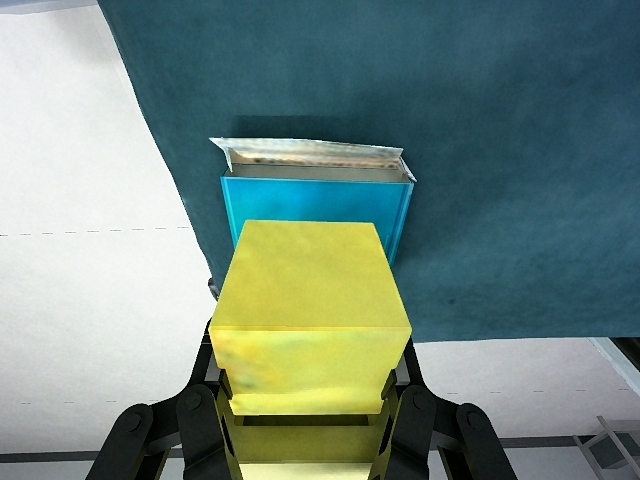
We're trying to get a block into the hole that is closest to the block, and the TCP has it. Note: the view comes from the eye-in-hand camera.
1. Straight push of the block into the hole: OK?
Yes. It's lined up and straight, so slide it straight in.

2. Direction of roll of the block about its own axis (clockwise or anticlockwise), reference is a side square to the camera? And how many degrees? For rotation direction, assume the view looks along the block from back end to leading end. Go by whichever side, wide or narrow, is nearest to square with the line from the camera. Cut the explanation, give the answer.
Anticlockwise, 1.8°

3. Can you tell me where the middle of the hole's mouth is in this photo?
(308, 357)

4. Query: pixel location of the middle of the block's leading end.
(307, 350)

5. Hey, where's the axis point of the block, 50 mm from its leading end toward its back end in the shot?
(310, 292)

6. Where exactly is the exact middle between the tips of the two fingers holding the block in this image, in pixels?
(309, 312)

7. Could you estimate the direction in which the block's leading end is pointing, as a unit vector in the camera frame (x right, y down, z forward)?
[-0.05, 0.81, 0.59]

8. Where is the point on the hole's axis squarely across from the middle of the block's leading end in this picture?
(308, 351)

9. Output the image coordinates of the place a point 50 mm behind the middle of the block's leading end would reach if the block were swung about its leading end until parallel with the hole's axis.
(309, 294)

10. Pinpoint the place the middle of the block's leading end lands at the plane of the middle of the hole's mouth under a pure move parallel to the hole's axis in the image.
(307, 357)
